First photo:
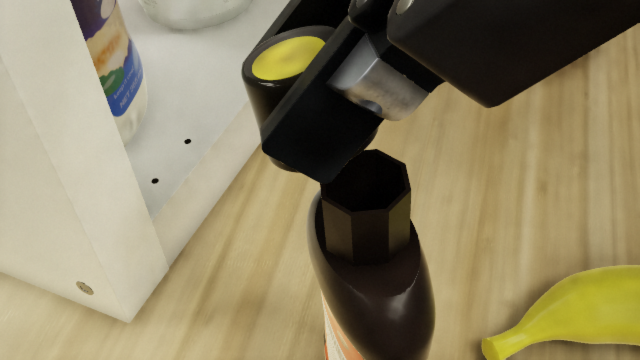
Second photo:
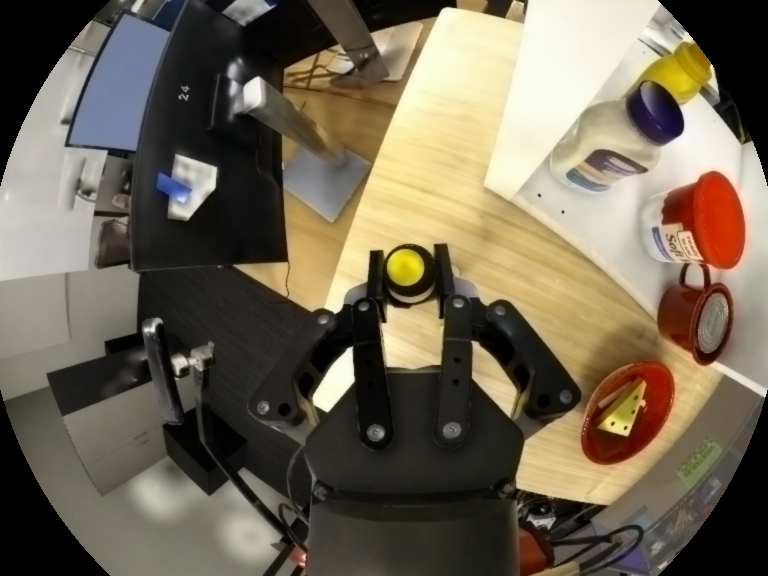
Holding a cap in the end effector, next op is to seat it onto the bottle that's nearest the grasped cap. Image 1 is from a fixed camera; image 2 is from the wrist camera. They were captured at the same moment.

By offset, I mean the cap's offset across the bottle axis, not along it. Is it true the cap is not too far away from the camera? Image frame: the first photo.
No
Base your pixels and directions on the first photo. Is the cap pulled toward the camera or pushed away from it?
pushed
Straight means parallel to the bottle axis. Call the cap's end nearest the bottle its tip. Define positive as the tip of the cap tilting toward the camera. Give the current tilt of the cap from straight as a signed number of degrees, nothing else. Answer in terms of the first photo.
7.5
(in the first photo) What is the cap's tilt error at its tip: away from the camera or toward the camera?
The tip is off by 7.5° toward the camera.
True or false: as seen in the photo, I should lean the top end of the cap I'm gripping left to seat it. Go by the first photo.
False
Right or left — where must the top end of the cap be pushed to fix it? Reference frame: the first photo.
It must be pushed to the right.
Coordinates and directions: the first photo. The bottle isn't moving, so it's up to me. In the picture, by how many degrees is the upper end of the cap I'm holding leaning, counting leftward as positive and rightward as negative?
12.7°
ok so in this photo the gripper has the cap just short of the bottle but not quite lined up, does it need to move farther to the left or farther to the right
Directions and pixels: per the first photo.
farther to the right
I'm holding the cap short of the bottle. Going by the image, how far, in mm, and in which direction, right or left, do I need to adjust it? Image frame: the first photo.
10.7 mm, right
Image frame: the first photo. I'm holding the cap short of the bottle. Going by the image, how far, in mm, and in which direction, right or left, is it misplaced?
10.7 mm, left
